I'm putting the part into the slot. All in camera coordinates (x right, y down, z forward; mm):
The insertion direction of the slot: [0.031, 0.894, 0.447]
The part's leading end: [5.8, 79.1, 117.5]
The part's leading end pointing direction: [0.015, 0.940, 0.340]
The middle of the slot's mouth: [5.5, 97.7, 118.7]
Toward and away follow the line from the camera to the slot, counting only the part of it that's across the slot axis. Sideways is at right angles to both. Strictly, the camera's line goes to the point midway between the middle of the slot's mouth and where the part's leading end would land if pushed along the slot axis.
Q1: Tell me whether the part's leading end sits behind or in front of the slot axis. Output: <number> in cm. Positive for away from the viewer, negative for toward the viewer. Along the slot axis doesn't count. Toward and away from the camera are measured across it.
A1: 0.74
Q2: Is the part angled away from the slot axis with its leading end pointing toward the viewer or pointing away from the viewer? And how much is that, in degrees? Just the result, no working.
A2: toward, 7°
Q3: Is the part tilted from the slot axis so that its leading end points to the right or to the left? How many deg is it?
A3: left, 1°
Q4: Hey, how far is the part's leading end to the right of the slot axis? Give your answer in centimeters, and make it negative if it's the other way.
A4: 0.07
